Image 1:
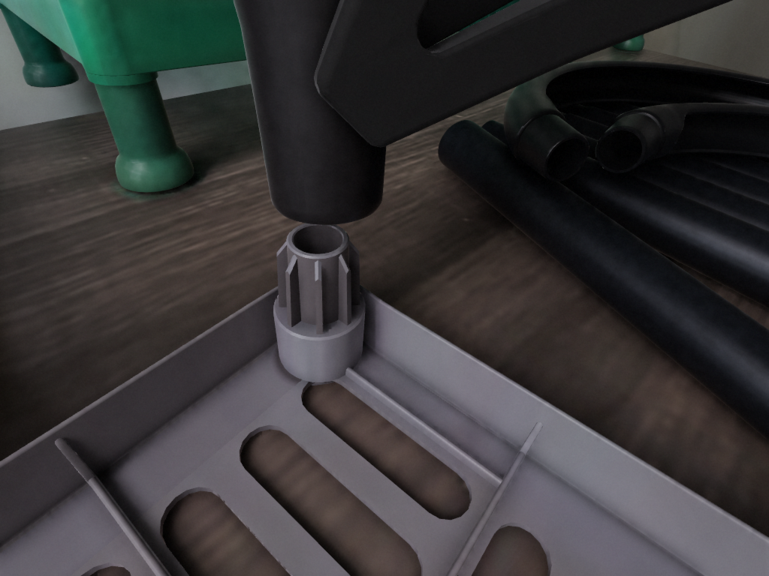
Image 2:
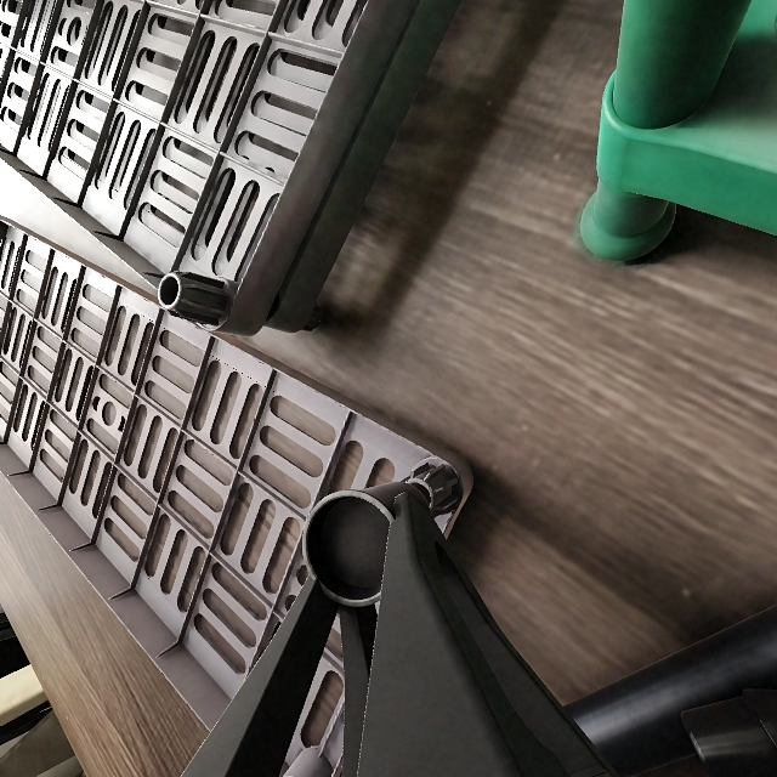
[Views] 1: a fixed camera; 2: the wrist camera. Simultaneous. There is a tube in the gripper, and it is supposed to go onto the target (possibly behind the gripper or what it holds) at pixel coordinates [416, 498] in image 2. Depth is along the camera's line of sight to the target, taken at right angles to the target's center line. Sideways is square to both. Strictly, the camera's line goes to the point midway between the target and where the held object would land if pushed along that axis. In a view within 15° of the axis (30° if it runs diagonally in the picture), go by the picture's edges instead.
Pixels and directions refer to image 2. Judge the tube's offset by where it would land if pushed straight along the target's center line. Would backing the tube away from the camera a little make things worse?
Yes
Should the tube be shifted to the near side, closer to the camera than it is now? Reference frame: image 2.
Yes
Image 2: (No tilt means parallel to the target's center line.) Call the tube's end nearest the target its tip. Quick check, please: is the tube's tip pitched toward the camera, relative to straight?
No
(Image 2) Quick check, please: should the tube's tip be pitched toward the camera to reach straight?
Yes
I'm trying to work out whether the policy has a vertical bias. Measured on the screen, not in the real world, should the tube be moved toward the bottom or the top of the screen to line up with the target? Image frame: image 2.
Top
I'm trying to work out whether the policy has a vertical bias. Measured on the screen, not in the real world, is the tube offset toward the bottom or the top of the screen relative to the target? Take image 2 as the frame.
Bottom
